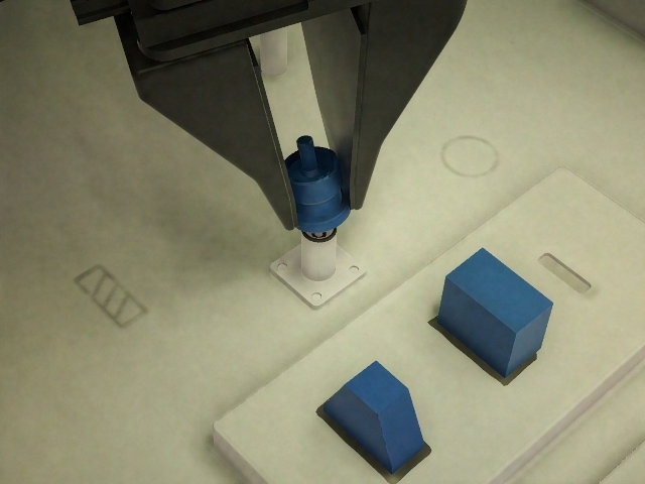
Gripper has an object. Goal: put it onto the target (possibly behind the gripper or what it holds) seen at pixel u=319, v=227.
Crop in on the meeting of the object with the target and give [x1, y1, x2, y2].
[240, 110, 410, 280]
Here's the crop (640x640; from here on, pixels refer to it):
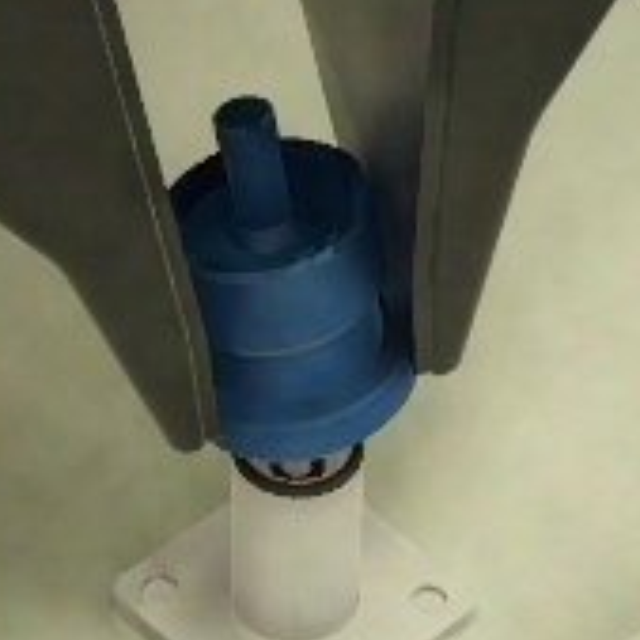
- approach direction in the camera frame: [-0.02, 0.65, 0.76]
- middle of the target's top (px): (297, 441)
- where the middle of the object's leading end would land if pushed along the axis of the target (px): (302, 419)

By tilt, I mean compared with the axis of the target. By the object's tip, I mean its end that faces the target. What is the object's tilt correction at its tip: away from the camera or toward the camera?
The tip needs 6° away from the camera.
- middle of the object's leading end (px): (303, 387)
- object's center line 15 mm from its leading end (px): (262, 205)

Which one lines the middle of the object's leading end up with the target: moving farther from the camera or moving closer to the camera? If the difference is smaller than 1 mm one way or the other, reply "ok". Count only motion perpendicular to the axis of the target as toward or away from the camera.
closer

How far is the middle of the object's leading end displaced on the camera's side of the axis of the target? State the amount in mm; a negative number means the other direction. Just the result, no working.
-1.8
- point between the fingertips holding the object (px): (279, 333)
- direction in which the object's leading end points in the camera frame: [0.16, 0.72, 0.68]
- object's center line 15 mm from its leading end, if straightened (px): (307, 220)

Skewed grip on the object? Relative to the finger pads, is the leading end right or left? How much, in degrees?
0°

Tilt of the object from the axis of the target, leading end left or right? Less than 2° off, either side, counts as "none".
right

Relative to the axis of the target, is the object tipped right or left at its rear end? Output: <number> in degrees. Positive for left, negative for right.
10
